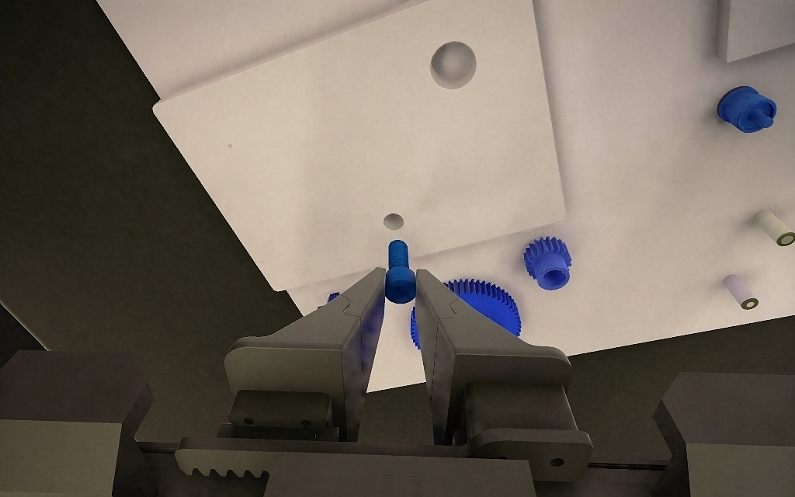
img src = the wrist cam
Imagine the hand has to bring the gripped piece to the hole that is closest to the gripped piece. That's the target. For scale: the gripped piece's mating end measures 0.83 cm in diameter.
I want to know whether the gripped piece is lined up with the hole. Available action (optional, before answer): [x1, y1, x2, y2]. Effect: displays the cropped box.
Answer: [330, 190, 440, 300]
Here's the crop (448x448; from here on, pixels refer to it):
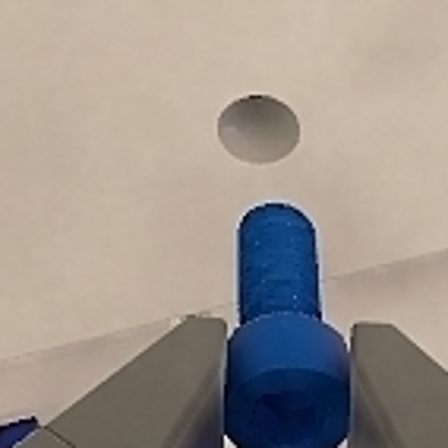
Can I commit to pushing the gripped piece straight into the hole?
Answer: No. Swing the gripped piece's back end 4.3 degrees left, pivoting on its leading end. Move the gripped piece 2.8 mm left and 1.8 mm to the far side. Then slide it straight in.
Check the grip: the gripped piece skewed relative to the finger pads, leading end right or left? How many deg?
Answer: 3.5 degrees left
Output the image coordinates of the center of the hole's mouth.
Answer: (258, 131)
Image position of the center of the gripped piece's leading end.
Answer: (276, 233)
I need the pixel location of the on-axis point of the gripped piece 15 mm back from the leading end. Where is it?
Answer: (281, 326)
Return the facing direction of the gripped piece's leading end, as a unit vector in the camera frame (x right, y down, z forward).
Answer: [-0.03, -0.61, 0.79]
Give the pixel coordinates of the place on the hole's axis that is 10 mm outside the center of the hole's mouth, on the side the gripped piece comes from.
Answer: (254, 182)
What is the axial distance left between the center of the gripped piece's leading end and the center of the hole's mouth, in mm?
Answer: 21.2
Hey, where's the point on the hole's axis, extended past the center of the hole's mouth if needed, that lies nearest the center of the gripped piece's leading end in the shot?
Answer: (248, 245)
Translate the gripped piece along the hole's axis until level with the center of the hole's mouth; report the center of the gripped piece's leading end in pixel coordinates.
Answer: (284, 119)
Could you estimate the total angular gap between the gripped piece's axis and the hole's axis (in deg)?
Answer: 4.3
